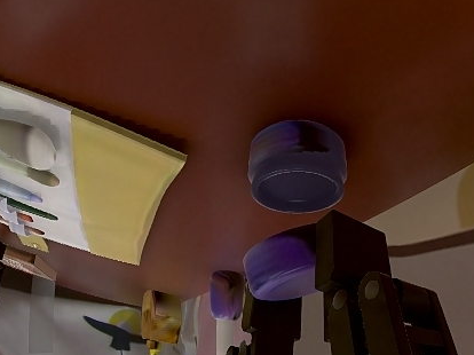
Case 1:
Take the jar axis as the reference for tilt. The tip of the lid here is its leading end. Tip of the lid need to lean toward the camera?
Yes
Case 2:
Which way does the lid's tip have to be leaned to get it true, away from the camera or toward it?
Toward
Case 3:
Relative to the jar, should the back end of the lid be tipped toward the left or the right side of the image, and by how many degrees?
Toward the left side, 15 degrees
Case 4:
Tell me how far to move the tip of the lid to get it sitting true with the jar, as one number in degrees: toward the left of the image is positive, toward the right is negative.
-15°
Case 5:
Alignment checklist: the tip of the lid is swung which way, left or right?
left
